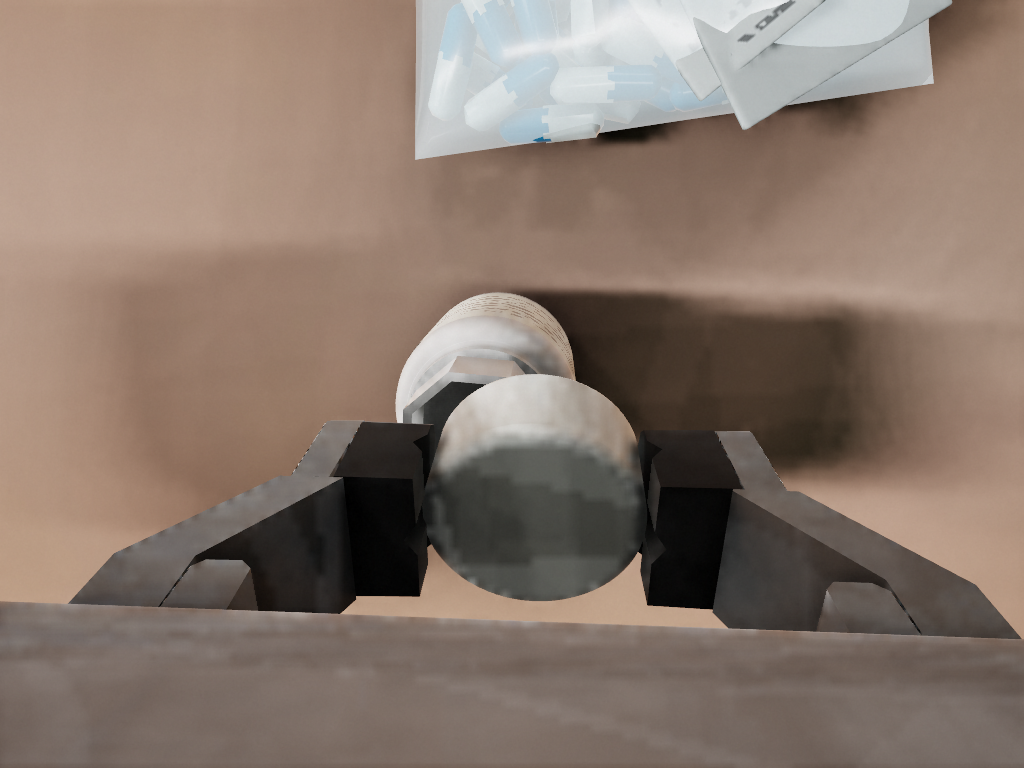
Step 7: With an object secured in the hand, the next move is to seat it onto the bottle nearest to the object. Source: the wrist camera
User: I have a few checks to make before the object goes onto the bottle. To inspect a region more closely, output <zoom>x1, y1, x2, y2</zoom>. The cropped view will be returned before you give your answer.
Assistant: <zoom>310, 250, 790, 730</zoom>
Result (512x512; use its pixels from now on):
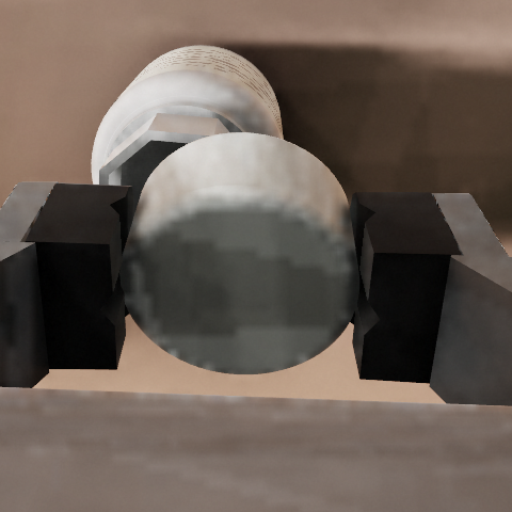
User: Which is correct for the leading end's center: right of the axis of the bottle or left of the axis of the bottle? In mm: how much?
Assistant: 9.8 mm right
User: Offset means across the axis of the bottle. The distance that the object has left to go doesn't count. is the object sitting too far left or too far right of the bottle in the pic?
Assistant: too far right
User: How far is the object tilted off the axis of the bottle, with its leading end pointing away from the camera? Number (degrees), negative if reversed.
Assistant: -14
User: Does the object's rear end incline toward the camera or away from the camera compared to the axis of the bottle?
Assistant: Away
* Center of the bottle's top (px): (175, 208)
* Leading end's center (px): (243, 224)
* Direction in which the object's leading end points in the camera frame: [0.08, -0.50, 0.86]
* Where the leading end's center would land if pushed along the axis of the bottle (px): (243, 213)
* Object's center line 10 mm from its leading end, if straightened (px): (241, 254)
